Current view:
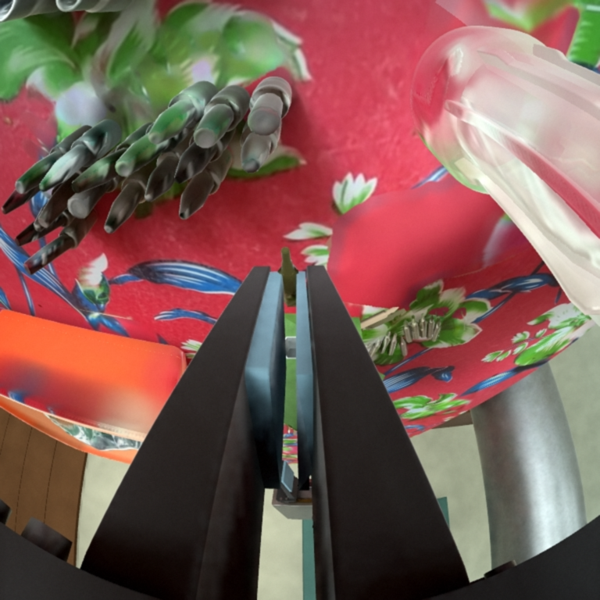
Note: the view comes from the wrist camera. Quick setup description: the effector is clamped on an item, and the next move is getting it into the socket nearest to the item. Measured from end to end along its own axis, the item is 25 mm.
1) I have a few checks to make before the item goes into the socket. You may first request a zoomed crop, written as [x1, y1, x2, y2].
[240, 200, 400, 360]
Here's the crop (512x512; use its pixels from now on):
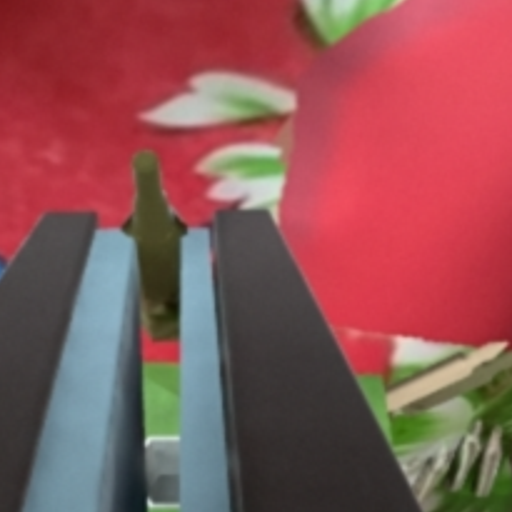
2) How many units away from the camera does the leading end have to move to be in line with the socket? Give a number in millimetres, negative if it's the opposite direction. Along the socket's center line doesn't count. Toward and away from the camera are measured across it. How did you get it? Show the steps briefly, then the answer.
Leading end at (166, 324), socket at (174, 471)
Gap along the axis ≈ 33.5 mm
Pushed straight in, it lands at (183, 443)
Its miss has a component of 26.4 px away from the camera
Scale that way ≈ 7.98 px/mm
Offset = 26.4 / 7.98 = 3.3 mm
Answer: -3.3
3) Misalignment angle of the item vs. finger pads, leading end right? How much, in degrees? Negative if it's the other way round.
2
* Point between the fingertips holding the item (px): (159, 394)
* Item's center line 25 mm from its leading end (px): (144, 158)
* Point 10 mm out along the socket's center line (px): (169, 446)
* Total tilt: 0°
